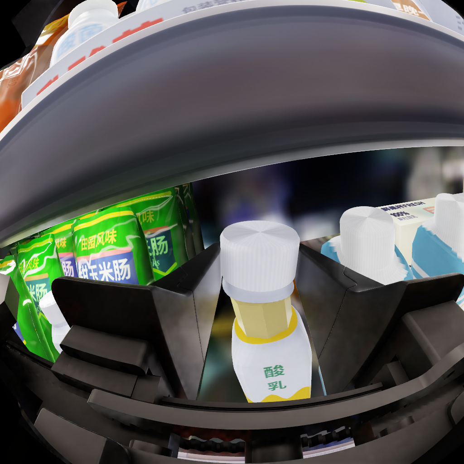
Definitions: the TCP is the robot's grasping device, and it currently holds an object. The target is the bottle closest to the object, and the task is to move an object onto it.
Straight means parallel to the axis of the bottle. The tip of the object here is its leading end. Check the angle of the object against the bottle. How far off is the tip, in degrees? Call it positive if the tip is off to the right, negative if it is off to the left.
-12°

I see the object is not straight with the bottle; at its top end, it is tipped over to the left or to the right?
It is tipped to the right.

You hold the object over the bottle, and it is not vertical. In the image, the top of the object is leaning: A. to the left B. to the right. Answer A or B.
B

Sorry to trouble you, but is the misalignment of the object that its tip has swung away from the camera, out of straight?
Yes
